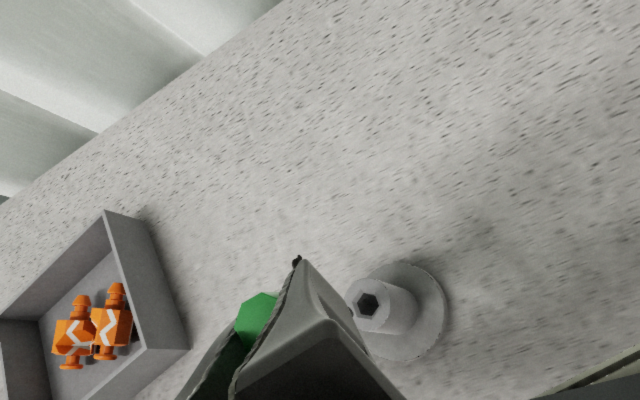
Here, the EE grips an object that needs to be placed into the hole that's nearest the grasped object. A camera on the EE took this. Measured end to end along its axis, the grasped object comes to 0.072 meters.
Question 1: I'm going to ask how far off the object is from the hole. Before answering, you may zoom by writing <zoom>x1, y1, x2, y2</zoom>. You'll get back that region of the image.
<zoom>300, 270, 410, 380</zoom>
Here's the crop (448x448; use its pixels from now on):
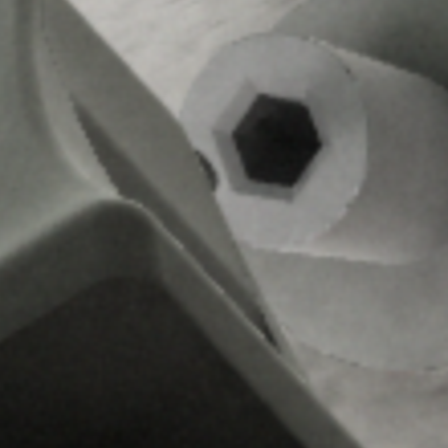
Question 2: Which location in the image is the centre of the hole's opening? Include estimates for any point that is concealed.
(270, 138)
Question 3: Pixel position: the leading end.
(203, 180)
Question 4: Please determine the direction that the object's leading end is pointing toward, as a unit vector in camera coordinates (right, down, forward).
[0.37, 0.17, 0.91]
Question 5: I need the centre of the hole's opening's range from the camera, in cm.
21.2 cm
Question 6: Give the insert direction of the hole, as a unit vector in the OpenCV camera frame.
[0.50, 0.27, 0.82]
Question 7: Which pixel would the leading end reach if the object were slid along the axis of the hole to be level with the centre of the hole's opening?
(267, 191)
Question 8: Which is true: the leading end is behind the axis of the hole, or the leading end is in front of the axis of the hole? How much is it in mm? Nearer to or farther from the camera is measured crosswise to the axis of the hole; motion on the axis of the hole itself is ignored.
In front, 0.6 mm
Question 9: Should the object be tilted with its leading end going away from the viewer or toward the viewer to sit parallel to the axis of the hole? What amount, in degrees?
Unclear from this view: somewhere between 16° toward and 17° away. I'd look again from closer, or from another side.
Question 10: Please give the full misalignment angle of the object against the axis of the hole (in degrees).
11°
